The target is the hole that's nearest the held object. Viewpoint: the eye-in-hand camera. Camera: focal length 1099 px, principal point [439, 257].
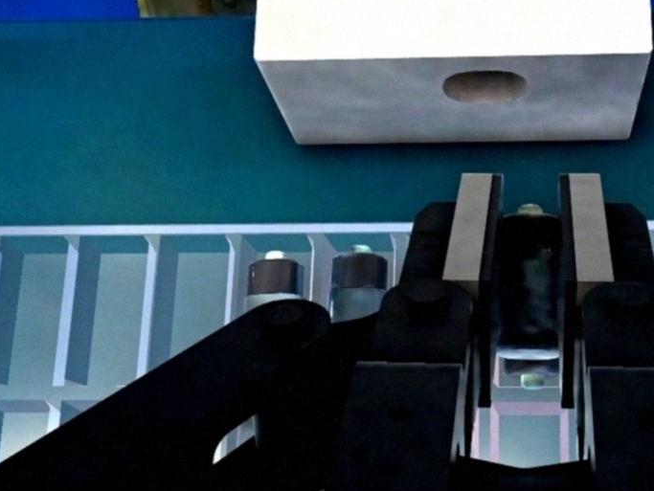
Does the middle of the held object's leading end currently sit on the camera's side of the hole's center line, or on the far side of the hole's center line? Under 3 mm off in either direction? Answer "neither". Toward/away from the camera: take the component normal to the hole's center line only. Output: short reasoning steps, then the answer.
Leading end at [530, 207], hole at [485, 87]
Gap along the axis ≈ 25.2 mm
Pushed straight in, it lands at [528, 76]
Its miss has a component of 9.9 px towards the camera
Scale that way ≈ 2.33 px/mm
Offset = 9.9 / 2.33 = 4.2 mm
Answer: camera's side
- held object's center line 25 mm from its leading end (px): [528, 346]
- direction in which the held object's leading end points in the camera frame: [0.03, -0.96, 0.28]
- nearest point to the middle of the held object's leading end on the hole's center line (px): [485, 215]
